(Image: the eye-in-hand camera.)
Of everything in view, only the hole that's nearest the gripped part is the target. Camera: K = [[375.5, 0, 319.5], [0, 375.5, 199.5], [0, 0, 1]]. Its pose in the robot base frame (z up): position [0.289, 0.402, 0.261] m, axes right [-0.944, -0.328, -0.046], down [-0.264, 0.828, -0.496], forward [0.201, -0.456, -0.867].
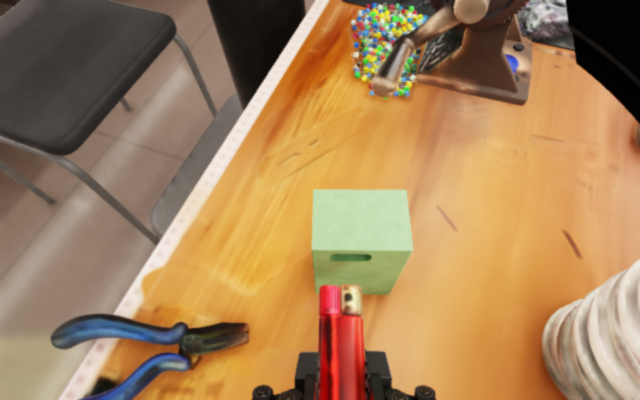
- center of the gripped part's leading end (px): [340, 286]
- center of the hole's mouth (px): [350, 257]
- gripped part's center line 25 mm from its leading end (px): [340, 337]
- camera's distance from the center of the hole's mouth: 20.3 cm
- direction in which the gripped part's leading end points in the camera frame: [0.02, -0.82, 0.58]
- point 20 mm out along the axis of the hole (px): [351, 295]
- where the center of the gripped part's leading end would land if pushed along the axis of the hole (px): [339, 256]
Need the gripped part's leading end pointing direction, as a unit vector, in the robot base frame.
[0.31, -0.94, -0.10]
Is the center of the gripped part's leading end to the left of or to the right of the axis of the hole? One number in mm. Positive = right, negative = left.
-6
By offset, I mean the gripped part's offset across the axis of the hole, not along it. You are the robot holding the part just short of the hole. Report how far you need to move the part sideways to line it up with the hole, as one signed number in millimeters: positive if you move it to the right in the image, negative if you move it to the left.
+6 mm
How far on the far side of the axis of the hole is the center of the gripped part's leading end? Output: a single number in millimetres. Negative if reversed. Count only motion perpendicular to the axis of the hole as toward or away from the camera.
-2
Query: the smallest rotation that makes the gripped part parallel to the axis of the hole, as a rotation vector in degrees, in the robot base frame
[-5, -2, 0]
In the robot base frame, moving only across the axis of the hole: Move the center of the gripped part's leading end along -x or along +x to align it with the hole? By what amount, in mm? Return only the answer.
5 mm -x
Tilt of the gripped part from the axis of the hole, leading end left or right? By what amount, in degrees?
0°
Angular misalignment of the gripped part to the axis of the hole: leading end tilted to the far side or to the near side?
far side
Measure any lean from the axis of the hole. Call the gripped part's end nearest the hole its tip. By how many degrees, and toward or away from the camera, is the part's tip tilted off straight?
6 degrees, away from the camera.
